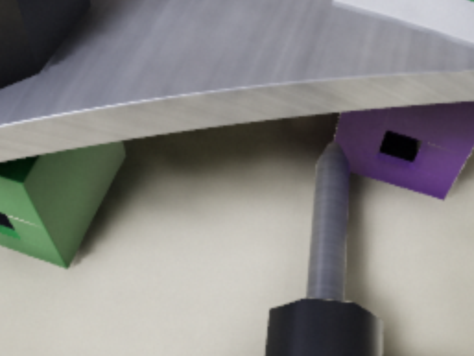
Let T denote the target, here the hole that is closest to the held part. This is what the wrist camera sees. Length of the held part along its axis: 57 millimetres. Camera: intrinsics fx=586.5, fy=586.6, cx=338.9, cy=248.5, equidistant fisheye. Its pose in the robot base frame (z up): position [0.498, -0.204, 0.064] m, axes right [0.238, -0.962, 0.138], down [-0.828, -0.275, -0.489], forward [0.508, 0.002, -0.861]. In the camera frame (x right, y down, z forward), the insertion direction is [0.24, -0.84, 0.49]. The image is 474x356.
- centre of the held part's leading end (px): (334, 145)
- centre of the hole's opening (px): (399, 149)
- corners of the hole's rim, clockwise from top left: (385, 131), (422, 142), (413, 165), (378, 155)
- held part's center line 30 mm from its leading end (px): (323, 327)
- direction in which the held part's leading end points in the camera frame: [0.04, -0.86, 0.51]
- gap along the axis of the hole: 0.65 cm
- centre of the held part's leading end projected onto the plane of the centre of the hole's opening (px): (344, 115)
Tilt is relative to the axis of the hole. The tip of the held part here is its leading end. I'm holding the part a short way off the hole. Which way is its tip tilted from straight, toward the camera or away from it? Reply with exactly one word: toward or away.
away
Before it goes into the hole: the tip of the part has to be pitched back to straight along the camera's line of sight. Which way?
Toward the lens
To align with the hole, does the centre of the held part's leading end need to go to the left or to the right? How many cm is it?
right, 1.02 cm
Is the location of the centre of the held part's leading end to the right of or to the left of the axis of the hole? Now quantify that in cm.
left, 1.02 cm
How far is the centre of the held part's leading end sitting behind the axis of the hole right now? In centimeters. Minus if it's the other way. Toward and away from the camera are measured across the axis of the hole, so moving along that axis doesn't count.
-0.43
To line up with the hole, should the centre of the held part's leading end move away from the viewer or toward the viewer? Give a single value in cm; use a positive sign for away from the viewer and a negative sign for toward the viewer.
+0.43
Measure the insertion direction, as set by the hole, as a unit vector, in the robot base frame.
[1.00, 0.00, 0.02]
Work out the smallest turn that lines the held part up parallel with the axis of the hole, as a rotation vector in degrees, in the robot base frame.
[0, -2, -11]
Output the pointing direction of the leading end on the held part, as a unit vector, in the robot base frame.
[0.98, 0.20, -0.02]
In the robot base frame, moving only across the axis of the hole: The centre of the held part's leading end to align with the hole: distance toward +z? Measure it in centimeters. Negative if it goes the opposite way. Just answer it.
-0.43
